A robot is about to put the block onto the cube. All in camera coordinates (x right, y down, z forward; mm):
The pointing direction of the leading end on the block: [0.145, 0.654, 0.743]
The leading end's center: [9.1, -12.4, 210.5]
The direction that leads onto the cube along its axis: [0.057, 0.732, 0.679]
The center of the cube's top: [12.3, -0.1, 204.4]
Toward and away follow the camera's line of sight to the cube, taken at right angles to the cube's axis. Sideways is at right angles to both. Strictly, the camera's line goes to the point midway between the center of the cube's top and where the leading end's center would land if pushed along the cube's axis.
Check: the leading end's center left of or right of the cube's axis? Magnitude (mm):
Left, 3.2 mm
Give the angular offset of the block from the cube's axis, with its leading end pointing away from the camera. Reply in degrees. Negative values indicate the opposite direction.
6
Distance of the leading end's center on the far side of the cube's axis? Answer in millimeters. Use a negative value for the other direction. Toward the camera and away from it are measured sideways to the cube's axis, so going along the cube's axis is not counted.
12.8
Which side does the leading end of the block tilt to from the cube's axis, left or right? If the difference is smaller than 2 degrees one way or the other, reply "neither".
Right
